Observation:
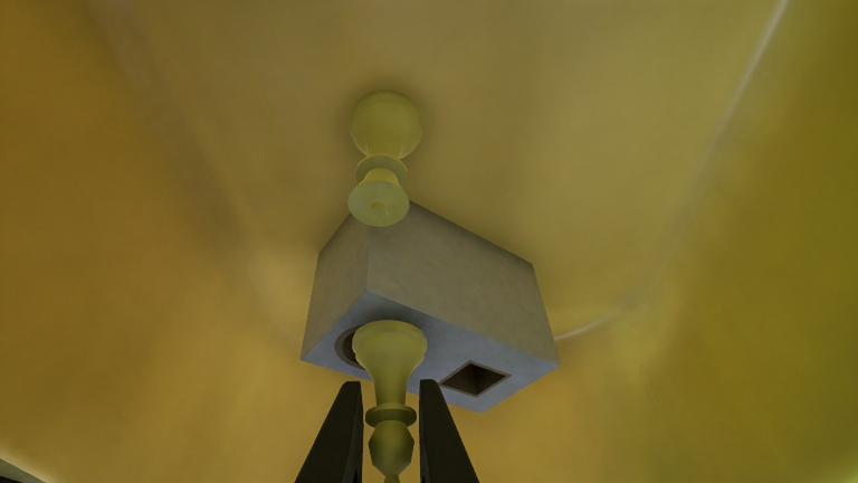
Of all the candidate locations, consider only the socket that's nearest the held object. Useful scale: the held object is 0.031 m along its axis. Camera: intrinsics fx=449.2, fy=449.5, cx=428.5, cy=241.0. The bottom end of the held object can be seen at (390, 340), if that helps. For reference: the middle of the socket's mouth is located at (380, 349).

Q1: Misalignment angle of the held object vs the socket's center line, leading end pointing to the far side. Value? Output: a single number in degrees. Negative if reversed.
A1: -0.6
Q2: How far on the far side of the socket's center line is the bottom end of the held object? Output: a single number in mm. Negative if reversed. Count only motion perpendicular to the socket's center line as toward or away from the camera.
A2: -8.2
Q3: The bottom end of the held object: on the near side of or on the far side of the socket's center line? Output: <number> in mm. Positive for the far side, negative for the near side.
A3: -8.2
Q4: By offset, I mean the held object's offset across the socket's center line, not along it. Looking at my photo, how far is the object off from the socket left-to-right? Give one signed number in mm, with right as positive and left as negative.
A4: +2.1 mm
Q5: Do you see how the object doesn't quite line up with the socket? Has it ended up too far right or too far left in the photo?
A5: It's ended up too far right.
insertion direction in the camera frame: [-0.05, -0.70, 0.71]
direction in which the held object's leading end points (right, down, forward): [-0.05, -0.71, 0.71]
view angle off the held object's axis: 57.3°
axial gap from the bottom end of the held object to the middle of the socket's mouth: 2.7 mm
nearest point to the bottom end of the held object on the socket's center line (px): (380, 359)
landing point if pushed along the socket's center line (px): (390, 329)
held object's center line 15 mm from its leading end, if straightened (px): (388, 403)
